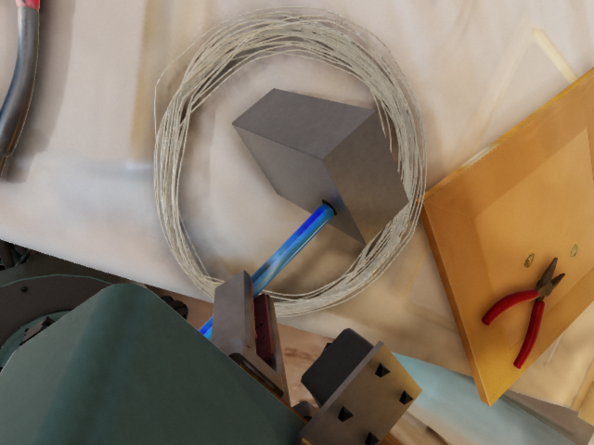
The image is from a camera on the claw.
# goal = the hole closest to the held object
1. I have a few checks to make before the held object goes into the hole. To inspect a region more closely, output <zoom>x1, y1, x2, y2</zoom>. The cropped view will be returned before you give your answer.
<zoom>280, 160, 380, 260</zoom>
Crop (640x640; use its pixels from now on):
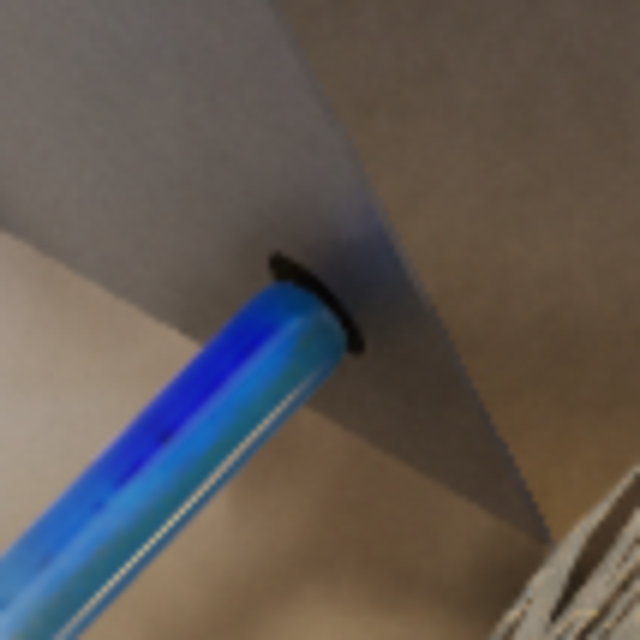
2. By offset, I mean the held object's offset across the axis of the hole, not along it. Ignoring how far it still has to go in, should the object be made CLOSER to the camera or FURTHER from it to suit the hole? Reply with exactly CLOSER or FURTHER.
FURTHER
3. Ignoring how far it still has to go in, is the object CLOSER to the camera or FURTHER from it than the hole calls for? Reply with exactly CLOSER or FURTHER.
CLOSER
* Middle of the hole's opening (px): (316, 305)
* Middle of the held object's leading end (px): (318, 309)
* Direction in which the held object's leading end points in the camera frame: [0.69, -0.69, 0.22]
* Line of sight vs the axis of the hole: 73°
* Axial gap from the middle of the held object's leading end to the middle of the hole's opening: 1.4 mm
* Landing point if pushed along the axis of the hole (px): (330, 297)
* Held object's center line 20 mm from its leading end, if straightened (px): (144, 474)
